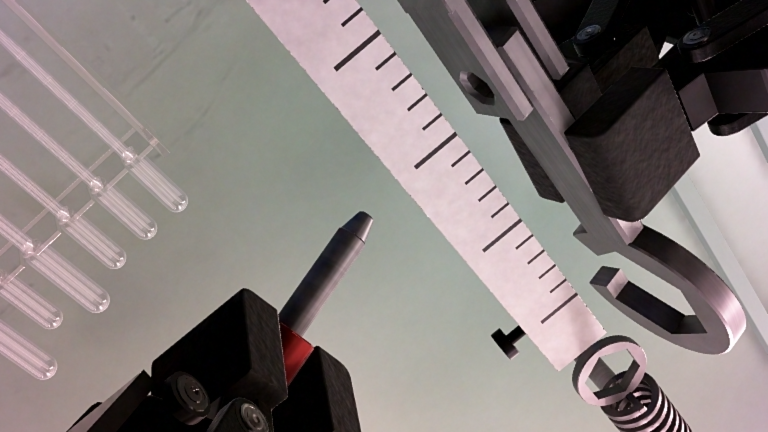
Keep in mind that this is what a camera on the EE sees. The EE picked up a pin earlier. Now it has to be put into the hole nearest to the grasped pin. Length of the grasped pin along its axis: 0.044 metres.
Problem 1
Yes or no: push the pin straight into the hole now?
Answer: No. Swing the pin's tail end 7° left, pivoting on its leading end. Move the pin 8.8 mm closer to the camera. Then push it straight in.
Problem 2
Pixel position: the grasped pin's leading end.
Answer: (367, 215)
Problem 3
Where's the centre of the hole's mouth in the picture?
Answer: (477, 88)
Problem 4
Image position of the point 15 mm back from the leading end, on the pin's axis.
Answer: (312, 292)
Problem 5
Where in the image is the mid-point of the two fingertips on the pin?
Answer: (253, 355)
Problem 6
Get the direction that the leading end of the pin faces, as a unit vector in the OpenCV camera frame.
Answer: [0.56, -0.80, 0.21]
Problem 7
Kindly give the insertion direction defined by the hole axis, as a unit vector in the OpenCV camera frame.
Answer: [0.65, -0.72, 0.24]
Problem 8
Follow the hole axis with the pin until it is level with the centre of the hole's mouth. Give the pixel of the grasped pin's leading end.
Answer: (464, 106)
